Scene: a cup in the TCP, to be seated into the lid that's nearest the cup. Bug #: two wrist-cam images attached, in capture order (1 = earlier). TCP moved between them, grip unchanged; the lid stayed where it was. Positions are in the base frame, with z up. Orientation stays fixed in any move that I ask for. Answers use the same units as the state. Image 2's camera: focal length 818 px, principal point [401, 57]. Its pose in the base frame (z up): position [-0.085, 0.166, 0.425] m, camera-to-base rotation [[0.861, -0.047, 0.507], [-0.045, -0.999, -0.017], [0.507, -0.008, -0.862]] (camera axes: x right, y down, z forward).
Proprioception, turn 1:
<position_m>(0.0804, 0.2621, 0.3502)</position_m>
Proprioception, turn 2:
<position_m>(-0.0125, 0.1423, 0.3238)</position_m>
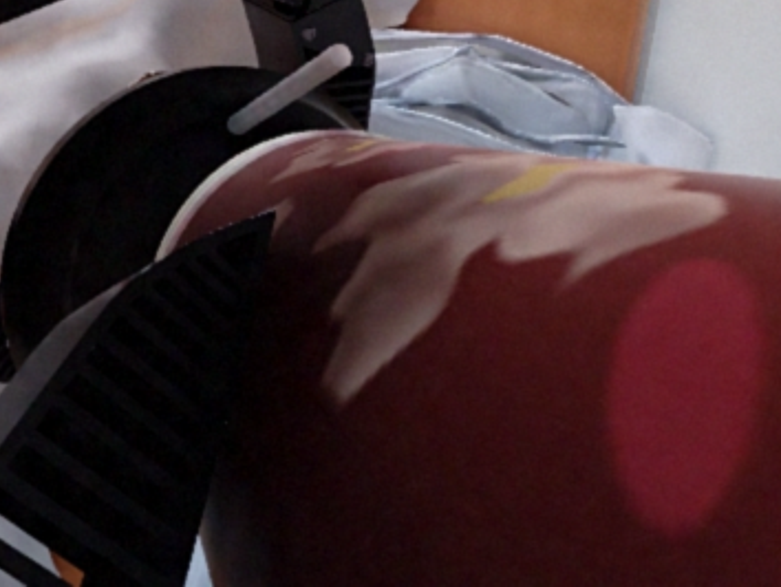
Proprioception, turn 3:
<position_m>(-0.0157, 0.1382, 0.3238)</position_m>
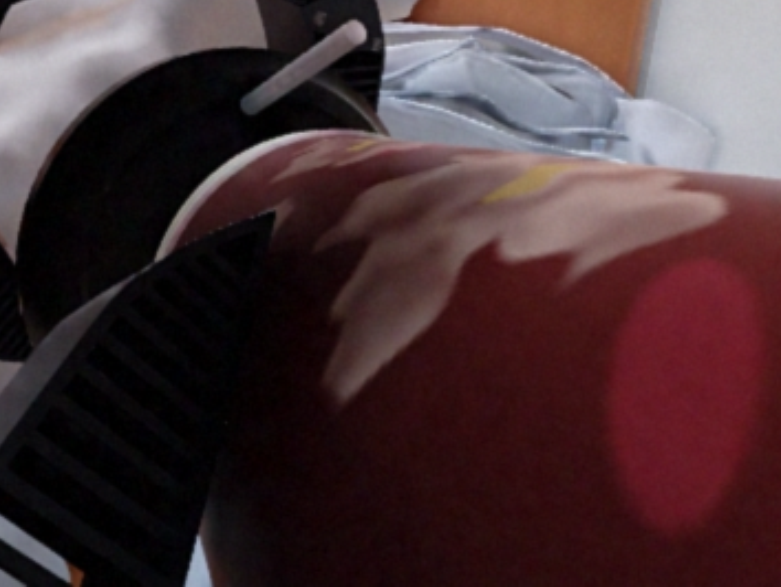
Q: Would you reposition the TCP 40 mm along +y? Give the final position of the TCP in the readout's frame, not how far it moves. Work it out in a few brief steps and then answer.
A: Now at (-0.0157, 0.1382, 0.3238)
Move by (0.0000, 0.0400, 0.0000)
x: -0.0157 + 0.0000 = -0.0157
y: 0.1382 + 0.0400 = 0.1782
z: 0.3238 + 0.0000 = 0.3238
Answer: (-0.0157, 0.1782, 0.3238)
